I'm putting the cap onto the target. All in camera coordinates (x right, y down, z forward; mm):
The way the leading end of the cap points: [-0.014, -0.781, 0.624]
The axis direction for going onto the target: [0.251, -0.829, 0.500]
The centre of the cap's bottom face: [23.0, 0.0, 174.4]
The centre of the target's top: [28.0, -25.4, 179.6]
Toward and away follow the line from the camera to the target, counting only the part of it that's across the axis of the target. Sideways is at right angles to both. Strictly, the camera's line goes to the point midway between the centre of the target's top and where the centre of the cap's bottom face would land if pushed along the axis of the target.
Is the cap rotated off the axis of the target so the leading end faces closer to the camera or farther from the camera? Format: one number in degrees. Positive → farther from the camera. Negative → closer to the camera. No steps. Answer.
8
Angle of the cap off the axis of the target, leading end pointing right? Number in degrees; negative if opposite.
-15
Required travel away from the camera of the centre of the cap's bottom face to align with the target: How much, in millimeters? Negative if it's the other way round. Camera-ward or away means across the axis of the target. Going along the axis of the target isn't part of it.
-8.7
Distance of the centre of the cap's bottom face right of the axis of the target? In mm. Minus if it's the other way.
1.4
